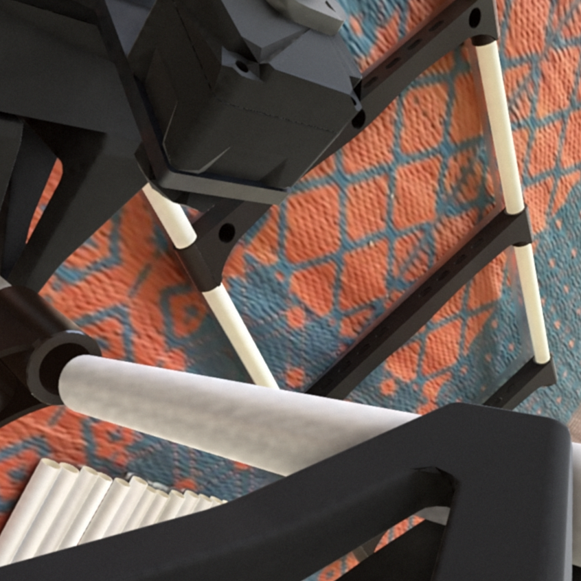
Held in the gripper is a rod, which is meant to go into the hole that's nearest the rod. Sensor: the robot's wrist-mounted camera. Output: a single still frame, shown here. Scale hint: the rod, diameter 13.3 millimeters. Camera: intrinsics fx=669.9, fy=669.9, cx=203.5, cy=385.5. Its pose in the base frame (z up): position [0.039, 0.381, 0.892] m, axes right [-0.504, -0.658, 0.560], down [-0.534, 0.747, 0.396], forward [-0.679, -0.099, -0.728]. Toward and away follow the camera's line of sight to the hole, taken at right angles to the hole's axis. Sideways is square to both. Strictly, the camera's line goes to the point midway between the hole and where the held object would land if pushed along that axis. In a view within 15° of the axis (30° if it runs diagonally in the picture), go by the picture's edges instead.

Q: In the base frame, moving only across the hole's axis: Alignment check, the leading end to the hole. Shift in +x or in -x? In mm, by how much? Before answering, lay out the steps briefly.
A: Move down in the image ≈ 0.4 mm, along [0.03, 1.00, 0.00]
Move away from the camera ≈ -1.5 mm, along [-1.00, 0.03, 0.00]
x: 0.4 × 0.03 + -1.5 × -1.0 = 1.5 mm
=> +x, 1.5 mm
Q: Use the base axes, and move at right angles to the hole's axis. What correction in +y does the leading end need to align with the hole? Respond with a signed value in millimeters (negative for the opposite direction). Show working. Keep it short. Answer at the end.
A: Move down in the image ≈ 0.4 mm, along [0.03, 1.00, 0.00]
Move away from the camera ≈ -1.5 mm, along [-1.00, 0.03, 0.00]
y: 0.4 × 1.0 + -1.5 × 0.03 = 0.4 mm
=> 0.4
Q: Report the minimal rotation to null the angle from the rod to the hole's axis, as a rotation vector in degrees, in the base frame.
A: [-15, -6, 0]
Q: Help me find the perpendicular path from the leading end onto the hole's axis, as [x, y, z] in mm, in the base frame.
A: [1.5, 0.4, 0.0]
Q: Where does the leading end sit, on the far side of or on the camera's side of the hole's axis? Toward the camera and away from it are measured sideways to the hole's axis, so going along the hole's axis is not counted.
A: far side
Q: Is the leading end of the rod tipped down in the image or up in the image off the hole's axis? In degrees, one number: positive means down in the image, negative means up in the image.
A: 15
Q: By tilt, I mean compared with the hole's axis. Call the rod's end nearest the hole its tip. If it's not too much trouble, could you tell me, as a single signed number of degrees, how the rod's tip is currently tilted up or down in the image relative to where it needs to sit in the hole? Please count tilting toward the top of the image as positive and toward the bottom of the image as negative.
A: -15°
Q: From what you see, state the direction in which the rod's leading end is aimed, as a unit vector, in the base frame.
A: [-0.10, 0.26, -0.96]
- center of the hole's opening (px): (66, 369)
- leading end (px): (84, 384)
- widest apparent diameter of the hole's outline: 58 px
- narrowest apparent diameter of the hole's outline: 48 px
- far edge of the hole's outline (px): (83, 385)
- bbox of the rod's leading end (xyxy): [58, 355, 108, 412]
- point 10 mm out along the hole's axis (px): (84, 386)
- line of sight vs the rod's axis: 32°
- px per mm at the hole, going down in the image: 4.3
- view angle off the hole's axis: 33°
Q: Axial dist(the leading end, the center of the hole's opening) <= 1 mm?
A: no
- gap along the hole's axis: 7.4 mm
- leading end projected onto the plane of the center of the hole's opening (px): (71, 371)
